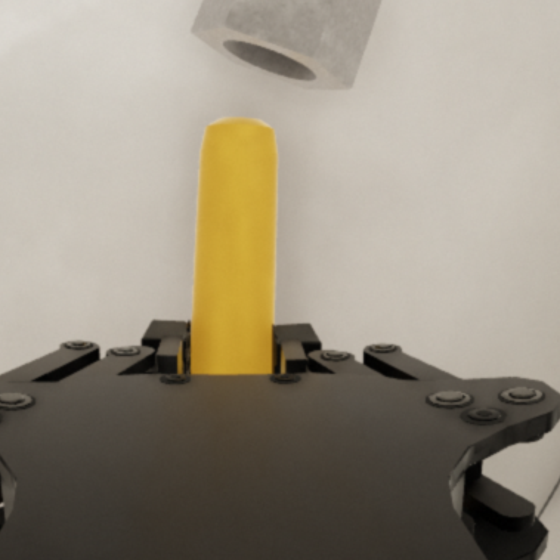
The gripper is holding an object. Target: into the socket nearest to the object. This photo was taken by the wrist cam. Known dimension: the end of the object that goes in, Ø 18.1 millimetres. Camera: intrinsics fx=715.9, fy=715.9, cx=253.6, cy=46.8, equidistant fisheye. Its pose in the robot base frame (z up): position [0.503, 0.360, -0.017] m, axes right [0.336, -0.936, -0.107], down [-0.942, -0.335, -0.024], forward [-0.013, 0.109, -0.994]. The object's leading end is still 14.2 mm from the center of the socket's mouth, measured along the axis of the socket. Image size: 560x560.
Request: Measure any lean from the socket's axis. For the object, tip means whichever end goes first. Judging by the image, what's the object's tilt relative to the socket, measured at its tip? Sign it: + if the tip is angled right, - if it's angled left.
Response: -19°
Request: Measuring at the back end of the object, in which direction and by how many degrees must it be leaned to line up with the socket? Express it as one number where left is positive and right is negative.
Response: +19°
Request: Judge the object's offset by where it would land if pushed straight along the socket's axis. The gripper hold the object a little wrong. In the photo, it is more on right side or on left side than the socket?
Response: Left side
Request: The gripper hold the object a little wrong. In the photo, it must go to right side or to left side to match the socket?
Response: Right side
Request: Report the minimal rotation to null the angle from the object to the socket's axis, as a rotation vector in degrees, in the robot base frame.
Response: [-4, 0, -18]
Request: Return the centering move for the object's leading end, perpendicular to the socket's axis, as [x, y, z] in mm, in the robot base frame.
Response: [1.3, -1.9, 5.5]
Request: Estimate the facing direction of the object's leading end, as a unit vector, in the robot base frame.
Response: [0.92, 0.32, -0.22]
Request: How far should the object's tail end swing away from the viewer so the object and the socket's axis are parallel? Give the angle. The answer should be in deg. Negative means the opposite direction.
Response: 1
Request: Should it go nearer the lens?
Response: Yes
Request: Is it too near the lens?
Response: No
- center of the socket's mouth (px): [269, 61]
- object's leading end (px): [240, 120]
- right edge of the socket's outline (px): [316, 78]
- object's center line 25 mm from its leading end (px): [236, 228]
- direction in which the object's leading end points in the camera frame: [0.03, -0.97, 0.24]
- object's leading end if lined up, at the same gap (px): [247, 119]
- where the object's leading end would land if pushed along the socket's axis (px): [261, 63]
